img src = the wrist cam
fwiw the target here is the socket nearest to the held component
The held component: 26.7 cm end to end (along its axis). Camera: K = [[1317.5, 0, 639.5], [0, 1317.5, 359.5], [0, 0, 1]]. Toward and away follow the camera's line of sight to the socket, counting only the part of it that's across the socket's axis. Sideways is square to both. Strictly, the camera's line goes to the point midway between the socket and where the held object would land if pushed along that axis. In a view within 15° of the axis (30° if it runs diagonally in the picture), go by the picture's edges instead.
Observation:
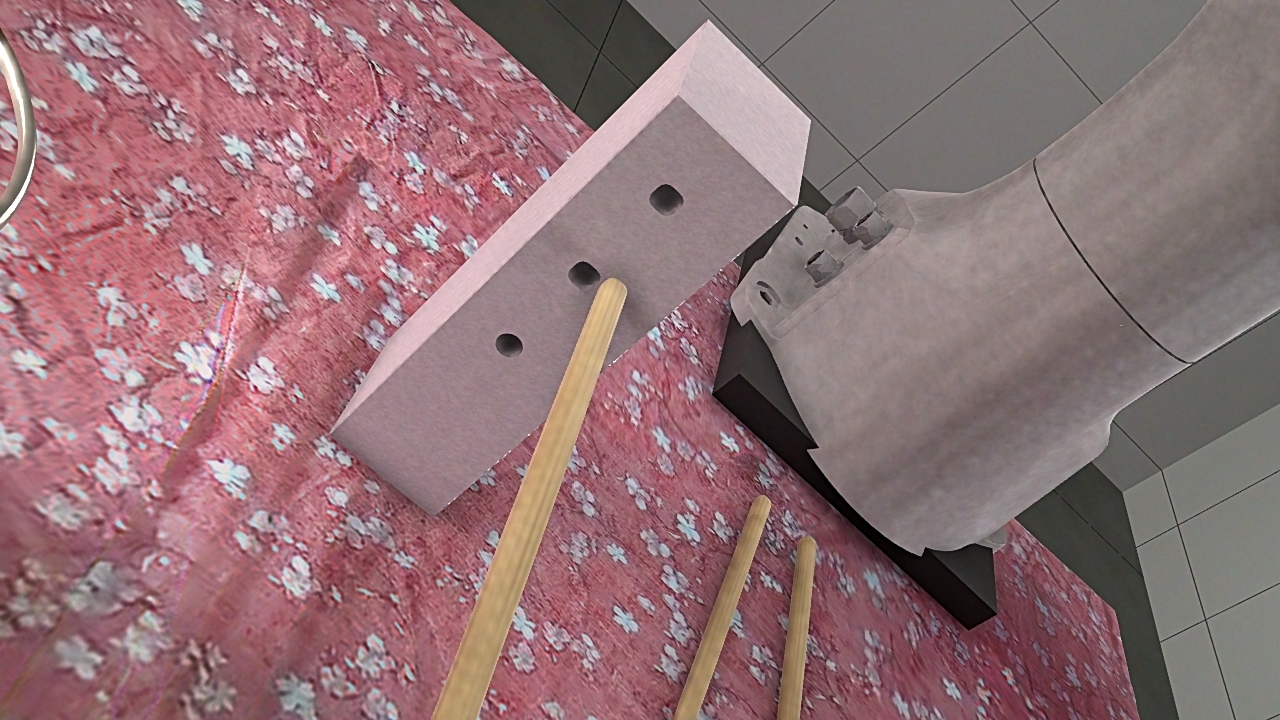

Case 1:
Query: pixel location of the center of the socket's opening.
[584, 276]

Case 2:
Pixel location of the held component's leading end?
[614, 286]

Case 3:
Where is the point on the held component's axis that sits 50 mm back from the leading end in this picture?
[576, 389]

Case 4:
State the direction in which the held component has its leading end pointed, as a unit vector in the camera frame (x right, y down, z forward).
[0.16, -0.52, 0.84]

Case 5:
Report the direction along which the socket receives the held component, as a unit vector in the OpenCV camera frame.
[0.17, -0.53, 0.83]

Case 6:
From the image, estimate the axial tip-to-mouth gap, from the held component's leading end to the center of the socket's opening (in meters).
0.004 m

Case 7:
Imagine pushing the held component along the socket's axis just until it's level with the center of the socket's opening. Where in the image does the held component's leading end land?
[617, 279]

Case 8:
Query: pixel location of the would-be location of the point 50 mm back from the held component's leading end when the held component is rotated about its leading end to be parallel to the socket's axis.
[574, 391]

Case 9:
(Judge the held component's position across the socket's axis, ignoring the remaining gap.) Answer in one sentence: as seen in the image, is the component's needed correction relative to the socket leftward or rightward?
Its needed correction is leftward.

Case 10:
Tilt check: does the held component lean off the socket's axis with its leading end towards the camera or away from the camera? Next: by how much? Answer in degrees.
Away, 1 deg

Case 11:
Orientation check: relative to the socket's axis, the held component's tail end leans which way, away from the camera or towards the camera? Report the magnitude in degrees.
Towards, 1 deg
